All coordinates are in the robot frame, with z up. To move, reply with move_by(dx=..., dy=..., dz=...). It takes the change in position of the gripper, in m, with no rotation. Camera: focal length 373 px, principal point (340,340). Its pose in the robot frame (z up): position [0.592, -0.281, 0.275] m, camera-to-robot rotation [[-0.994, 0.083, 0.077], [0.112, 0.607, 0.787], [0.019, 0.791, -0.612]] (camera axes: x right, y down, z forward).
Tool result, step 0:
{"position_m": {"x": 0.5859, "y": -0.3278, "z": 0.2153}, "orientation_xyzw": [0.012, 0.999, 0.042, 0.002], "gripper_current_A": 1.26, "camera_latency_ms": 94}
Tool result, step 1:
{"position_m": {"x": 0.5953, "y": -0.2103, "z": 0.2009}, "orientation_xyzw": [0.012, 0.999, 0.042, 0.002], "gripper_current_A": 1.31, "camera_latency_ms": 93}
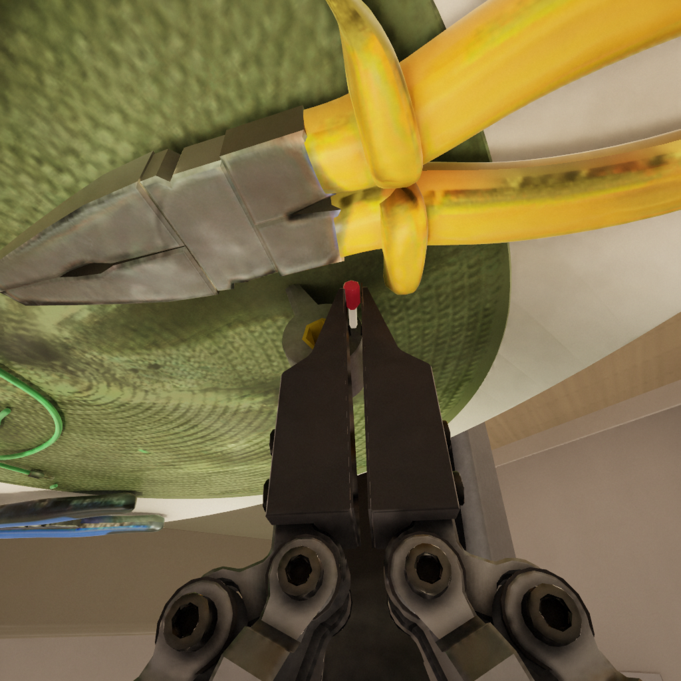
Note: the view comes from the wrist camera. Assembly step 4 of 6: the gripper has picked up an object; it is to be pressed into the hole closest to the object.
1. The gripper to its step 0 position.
move_by(dx=-0.0094, dy=-0.1175, dz=0.0144)
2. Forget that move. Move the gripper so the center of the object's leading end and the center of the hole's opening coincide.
move_by(dx=0.0093, dy=0.0016, dz=0.0004)
